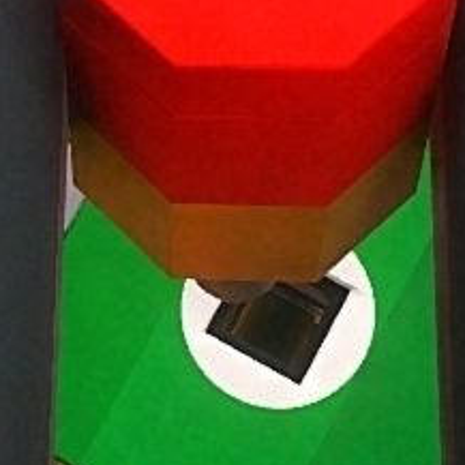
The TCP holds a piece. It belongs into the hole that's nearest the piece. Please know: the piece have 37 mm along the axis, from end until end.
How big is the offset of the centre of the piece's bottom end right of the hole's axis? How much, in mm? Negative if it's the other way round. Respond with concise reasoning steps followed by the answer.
Leading end at [234, 274], hole at [278, 310]
Gap along the axis ≈ 33.7 mm
Pushed straight in, it lands at [226, 336]
Its miss has a component of 52.3 px left
Scale that way ≈ 14.88 px/mm
Offset = 52.3 / 14.88 = 3.5 mm
=> -3.5
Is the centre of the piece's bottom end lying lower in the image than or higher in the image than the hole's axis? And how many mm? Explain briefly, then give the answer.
Leading end at [234, 274], hole at [278, 310]
Gap along the axis ≈ 33.7 mm
Pushed straight in, it lands at [226, 336]
Its miss has a component of 25.3 px down in the image
Scale that way ≈ 14.89 px/mm
Offset = 25.3 / 14.89 = 1.7 mm
=> Lower, 1.7 mm
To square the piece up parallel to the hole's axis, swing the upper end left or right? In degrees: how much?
Left, 1°
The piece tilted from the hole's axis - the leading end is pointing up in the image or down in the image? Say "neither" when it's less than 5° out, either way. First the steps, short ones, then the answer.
Leading end at [234, 274]
20 mm back along its center line: [245, 96]
If it were straight, that would be at [240, 219]
The difference has a component of 125.9 px up in the image
At about 21.5 px/mm, that's 125.9 / 21.5 = 5.9 mm
Its upper end leans asin(5.9 / 20) = 17° that way, so its leading end points down in the image
=> Down
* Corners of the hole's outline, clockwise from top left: [258, 243], [345, 291], [297, 378], [210, 329]
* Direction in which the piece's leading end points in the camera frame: [0.05, 0.52, 0.85]
